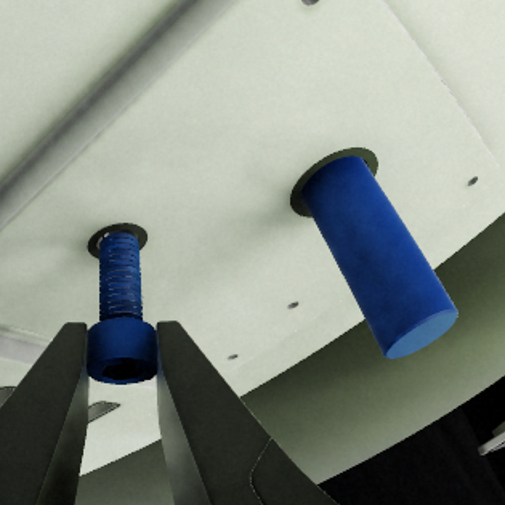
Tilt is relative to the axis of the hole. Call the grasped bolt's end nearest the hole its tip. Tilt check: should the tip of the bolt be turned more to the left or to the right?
left

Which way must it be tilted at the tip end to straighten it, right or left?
left

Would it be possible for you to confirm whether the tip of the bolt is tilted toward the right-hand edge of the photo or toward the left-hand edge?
It is tilted toward the right-hand edge.

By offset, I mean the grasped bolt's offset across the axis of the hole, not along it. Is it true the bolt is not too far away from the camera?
Yes

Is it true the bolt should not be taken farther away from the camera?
No
